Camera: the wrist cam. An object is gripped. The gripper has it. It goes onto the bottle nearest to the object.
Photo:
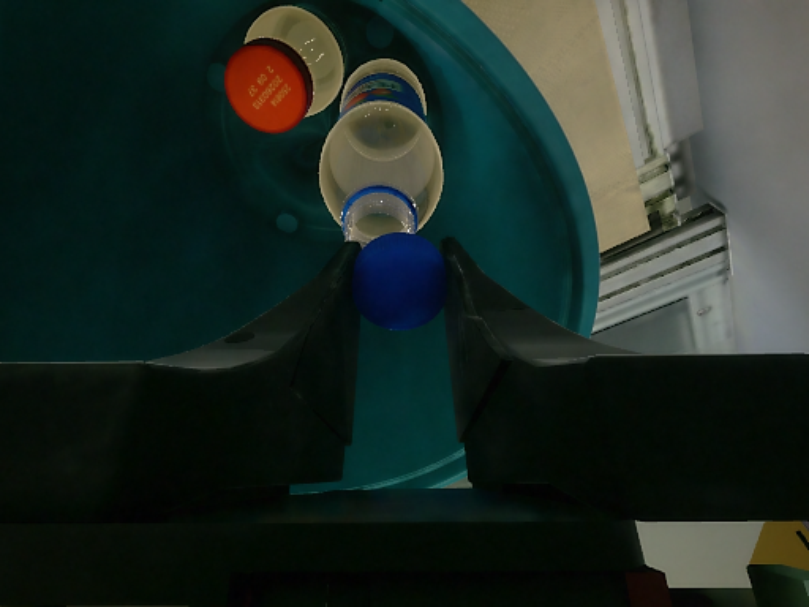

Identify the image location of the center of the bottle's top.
[379, 239]
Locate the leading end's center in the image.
[399, 273]
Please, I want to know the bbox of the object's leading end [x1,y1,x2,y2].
[353, 231, 445, 310]
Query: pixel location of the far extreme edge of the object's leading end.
[399, 310]
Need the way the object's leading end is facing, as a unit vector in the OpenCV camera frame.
[-0.02, -0.57, 0.82]
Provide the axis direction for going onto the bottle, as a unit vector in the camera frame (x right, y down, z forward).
[-0.03, -0.62, 0.78]
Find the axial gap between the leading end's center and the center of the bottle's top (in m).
0.0232 m
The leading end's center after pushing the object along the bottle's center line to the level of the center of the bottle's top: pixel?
[398, 239]
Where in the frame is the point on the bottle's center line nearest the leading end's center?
[377, 274]
